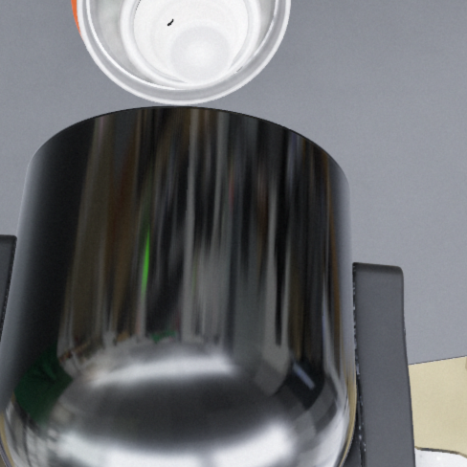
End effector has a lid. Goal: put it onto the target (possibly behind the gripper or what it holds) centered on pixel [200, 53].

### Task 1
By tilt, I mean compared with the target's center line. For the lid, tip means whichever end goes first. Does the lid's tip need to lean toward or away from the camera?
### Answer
It needs to lean away from the camera.
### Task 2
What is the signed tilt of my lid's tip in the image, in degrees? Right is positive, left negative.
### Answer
16°
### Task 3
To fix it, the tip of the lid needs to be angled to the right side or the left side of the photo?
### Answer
It needs to be angled to the left side.
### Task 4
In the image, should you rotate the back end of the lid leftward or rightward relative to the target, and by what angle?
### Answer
Rightward, 16°
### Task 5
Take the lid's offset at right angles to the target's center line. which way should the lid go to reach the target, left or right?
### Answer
right
